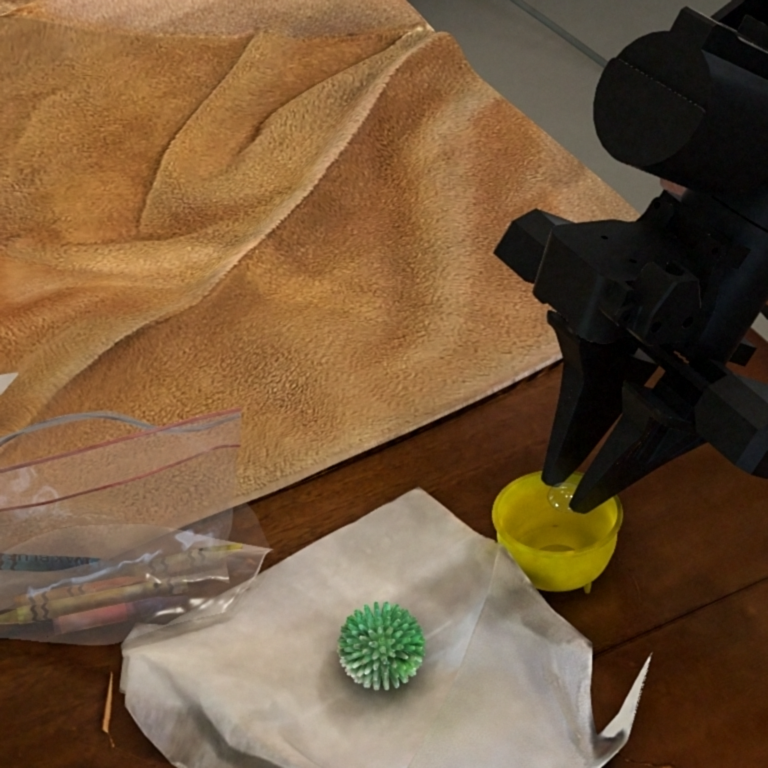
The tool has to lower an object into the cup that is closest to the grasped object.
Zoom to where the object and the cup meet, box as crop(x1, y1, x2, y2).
crop(410, 410, 660, 660)
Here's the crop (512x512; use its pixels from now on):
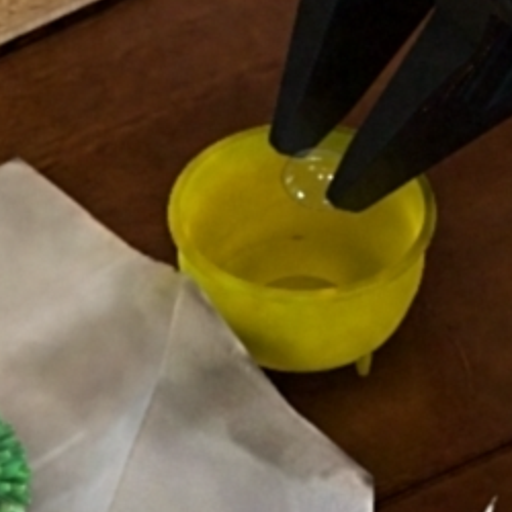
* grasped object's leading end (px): (320, 190)
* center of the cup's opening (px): (301, 207)
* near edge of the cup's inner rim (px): (302, 291)
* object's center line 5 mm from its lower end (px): (322, 172)
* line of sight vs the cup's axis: 47 degrees
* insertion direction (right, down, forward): [0.05, 0.77, 0.63]
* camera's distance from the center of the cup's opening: 109.4 cm
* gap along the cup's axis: 4 mm
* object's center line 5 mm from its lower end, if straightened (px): (320, 174)
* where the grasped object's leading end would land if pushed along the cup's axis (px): (320, 202)

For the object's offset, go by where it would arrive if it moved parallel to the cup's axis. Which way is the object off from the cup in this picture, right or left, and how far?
Right, 4 mm

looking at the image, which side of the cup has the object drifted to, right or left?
right

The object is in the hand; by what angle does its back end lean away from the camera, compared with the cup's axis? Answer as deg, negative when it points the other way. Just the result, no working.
+7

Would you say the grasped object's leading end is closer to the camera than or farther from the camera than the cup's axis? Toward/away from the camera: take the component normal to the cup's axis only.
farther

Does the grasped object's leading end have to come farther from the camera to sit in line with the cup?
no

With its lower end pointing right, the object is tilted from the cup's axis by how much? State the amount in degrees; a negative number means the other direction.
-7
